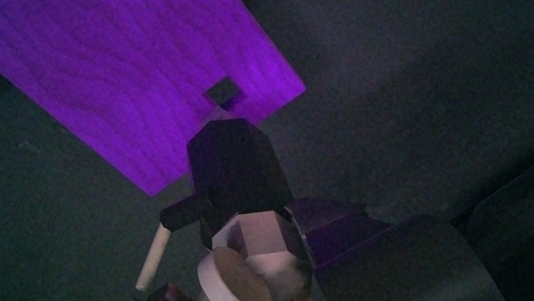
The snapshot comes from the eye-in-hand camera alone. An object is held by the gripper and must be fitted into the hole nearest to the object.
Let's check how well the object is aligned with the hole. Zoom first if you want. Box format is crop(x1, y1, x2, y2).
crop(150, 40, 300, 190)
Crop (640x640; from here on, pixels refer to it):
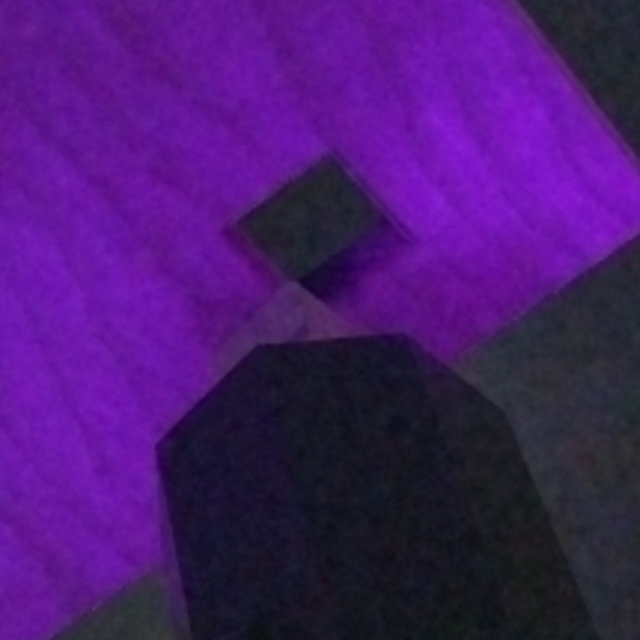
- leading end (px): (286, 330)
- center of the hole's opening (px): (316, 240)
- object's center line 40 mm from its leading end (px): (368, 610)
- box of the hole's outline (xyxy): [217, 153, 413, 324]
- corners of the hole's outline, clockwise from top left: (217, 235), (332, 153), (413, 246), (301, 324)
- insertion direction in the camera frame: [-0.22, -0.60, 0.77]
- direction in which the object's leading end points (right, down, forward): [-0.21, -0.53, 0.82]
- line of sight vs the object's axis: 31 deg
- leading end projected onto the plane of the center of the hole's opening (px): (279, 307)

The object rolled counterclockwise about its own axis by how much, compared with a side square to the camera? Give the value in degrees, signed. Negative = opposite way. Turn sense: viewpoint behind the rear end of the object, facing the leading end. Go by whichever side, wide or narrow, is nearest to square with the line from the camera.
32

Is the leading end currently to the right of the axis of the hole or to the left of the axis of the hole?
left

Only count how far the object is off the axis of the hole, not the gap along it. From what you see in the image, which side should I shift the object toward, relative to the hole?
The right

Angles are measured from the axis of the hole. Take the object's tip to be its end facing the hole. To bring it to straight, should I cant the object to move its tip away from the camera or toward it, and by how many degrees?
Tip toward the camera, 4°

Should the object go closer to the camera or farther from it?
Closer

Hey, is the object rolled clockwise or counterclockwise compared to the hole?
counterclockwise

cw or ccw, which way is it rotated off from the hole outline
ccw
